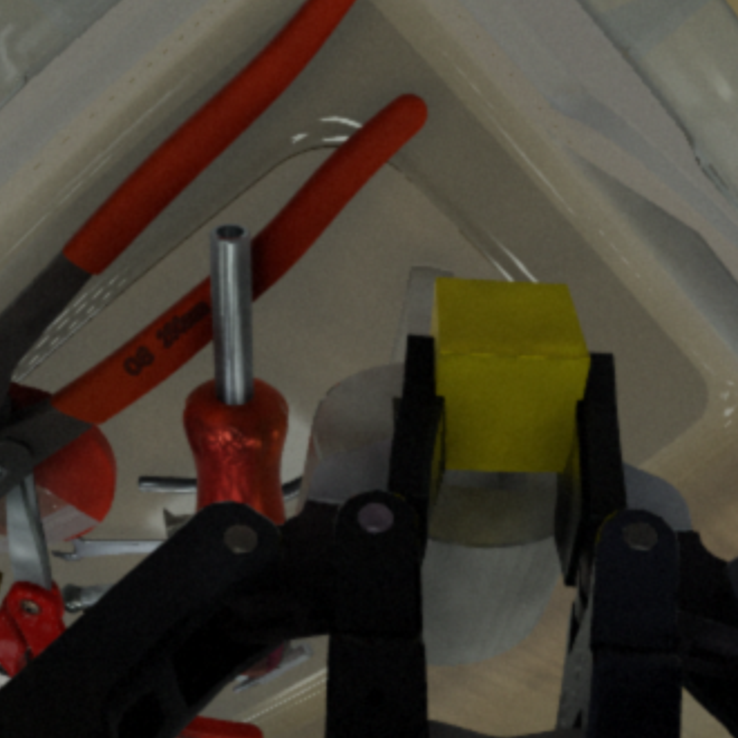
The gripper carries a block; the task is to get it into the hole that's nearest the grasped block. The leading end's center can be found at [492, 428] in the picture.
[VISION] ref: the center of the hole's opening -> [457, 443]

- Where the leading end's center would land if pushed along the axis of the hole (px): [476, 477]
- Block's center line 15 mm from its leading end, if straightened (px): [512, 363]
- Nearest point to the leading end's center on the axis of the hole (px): [472, 394]
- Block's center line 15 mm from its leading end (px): [502, 363]
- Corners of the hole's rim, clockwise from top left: [392, 396], [510, 411], [529, 492], [396, 478]
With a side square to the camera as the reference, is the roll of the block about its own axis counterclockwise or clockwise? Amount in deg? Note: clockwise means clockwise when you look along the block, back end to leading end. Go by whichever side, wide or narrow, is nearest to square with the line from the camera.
10 deg counterclockwise
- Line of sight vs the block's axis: 52 deg
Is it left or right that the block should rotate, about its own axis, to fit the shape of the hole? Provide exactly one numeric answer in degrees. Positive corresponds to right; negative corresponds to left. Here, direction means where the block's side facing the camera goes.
2
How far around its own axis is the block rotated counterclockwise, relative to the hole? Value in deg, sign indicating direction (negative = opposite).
-2
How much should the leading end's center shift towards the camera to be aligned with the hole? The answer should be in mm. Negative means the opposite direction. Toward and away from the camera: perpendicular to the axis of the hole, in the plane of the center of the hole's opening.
-9
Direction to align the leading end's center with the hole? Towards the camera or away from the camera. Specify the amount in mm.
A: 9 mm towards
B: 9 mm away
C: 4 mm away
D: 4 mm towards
B
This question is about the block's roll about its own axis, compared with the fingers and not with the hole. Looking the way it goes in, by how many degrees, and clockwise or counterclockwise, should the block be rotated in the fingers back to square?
It should be rotated 5° clockwise back to square.
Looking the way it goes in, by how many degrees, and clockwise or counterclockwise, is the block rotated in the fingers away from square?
It's rotated 5° counterclockwise away from square.
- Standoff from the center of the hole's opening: 13 mm
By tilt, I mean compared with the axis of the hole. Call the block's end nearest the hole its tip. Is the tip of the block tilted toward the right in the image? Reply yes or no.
yes
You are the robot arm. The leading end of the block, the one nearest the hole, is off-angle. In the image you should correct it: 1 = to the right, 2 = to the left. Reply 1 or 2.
2
